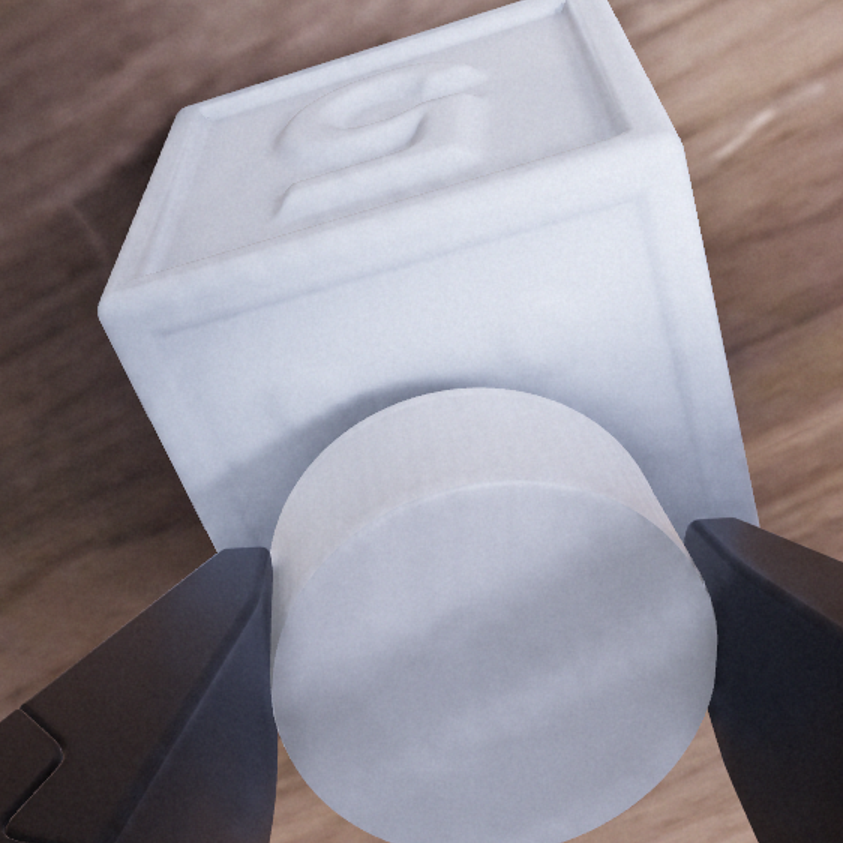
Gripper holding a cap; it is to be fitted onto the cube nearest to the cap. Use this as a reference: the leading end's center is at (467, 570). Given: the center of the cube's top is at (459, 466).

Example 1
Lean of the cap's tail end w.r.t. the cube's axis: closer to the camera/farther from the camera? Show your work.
If it were straight, the cap would be seen about 40° from end-on
It's seen about 31° from end-on
Its tail end leans 40 - 31 = 9° closer to the camera, so its leading end points farther from the camera
Final answer: Closer
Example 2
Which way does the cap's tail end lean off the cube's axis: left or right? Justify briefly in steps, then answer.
Leading end at (467, 570)
10 mm back along its center line: (483, 629)
If it were straight, that would be at (473, 645)
The difference has a component of 11.5 px right
At about 11.68 px/mm, that's 11.5 / 11.68 = 1.0 mm
Its tail end leans asin(1.0 / 10) = 6° that way, so its leading end points left
Final answer: Right
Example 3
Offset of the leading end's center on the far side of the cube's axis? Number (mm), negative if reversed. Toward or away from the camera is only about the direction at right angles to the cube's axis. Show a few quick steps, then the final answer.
Leading end at (467, 570), cube at (459, 466)
Gap along the axis ≈ 8.5 mm
Pushed straight on, it lands at (463, 514)
Its miss has a component of 48.5 px farther from the camera
Scale that way ≈ 8.32 px/mm
Offset = 48.5 / 8.32 = 5.8 mm
Final answer: 5.8
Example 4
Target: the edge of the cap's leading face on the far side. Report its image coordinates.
(483, 730)
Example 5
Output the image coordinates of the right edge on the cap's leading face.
(662, 546)
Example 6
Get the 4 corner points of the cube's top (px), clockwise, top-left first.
(85, 306), (683, 131), (777, 602), (293, 714)
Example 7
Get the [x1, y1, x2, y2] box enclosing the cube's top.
[85, 131, 777, 714]
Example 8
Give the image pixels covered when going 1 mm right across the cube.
10.5
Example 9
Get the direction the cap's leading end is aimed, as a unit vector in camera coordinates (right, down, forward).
[-0.09, -0.40, 0.91]
